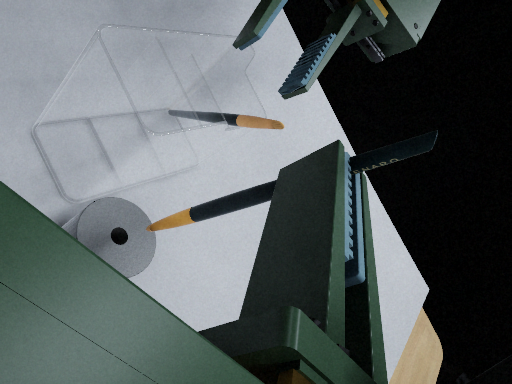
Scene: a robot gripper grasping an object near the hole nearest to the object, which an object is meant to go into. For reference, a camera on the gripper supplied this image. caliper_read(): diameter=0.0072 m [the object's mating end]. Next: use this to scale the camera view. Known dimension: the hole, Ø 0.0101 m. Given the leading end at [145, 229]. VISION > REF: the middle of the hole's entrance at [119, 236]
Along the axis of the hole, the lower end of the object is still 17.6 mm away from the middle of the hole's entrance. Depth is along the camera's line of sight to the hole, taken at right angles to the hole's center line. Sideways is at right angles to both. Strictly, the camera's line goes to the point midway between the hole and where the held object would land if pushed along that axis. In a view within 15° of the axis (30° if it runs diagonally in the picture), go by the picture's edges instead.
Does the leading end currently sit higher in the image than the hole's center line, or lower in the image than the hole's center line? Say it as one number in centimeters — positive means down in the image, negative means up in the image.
0.45
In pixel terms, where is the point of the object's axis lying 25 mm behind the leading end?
[173, 221]
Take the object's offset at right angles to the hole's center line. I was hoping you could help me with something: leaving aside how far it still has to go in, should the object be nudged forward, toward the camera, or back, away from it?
forward
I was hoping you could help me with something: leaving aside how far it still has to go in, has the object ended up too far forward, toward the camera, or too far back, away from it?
back
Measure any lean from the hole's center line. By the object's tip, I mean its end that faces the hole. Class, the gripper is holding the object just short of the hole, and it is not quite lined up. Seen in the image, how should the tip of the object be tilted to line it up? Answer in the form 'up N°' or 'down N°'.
down 8°
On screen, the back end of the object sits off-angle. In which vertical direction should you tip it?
Up
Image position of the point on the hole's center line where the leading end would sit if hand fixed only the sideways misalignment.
[135, 225]
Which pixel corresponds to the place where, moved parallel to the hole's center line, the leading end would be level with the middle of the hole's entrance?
[129, 239]
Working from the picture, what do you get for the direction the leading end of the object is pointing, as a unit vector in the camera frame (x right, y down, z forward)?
[-0.73, 0.23, 0.64]
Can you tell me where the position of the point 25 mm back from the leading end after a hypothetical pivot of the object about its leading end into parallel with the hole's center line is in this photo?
[172, 213]
